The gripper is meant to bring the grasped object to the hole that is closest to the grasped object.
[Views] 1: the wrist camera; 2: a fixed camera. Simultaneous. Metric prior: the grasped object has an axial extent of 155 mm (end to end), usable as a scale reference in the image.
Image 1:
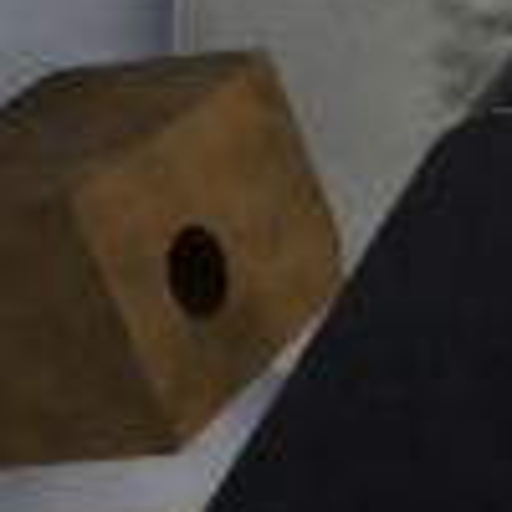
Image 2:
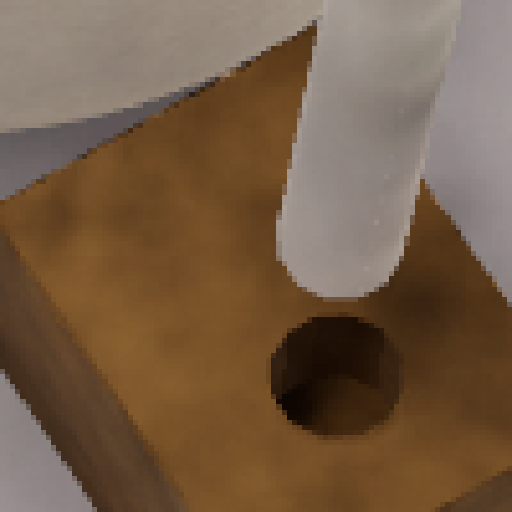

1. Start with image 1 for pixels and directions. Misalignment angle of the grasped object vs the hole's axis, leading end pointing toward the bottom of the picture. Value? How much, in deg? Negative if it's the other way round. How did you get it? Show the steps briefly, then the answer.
Leading end at [362, 258]
10 mm back along its center line: [463, 254]
If it were straight, that would be at [465, 248]
The difference has a component of 4.9 px toward the bottom of the picture
At about 11.29 px/mm, that's 4.9 / 11.29 = 0.4 mm
Its back end leans asin(0.4 / 10) = 2° that way, so its leading end points toward the top of the picture
Final answer: -2
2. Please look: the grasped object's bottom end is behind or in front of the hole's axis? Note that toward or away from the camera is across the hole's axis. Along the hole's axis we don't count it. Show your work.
Image 1: leading end at [362, 258], hole at [198, 272]
Image 2: leading end at [338, 248], hole at [336, 376]
Let g be the gap along the axis, d the offset away from image 1's camera, and s the offset downward in image 1
s ≈ 0.1 mm
In image 1 it looks 13.2 mm out along the axis: 0.82 g + 0.57 d = 13.2
In image 2 it looks 8.0 mm out along the axis: 0.39 g + 0.9 d + 0.18 s = 8.0
Solving: g = 14.2 mm, d = 2.7 mm
Final answer: behind
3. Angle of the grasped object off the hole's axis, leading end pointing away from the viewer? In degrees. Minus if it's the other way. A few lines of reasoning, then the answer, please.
Leading end at [362, 258]
10 mm back along its center line: [463, 254]
If it were straight, that would be at [465, 248]
The difference has a component of 3.3 px toward the viewer
At about 5.94 px/mm, that's 3.3 / 5.94 = 0.6 mm
Its back end leans asin(0.6 / 10) = 3° that way, so its leading end points away from the viewer
Final answer: 3
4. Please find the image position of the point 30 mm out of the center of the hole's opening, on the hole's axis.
[511, 243]
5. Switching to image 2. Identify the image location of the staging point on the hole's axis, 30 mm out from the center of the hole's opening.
[349, 186]
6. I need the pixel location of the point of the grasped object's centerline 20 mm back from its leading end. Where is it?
[363, 133]
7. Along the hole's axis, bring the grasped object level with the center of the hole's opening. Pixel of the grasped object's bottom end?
[332, 337]
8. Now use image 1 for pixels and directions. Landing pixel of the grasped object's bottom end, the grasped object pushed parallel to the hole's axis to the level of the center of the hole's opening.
[217, 271]
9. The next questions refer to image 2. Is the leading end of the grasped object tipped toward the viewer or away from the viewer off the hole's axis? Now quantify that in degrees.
3 deg away
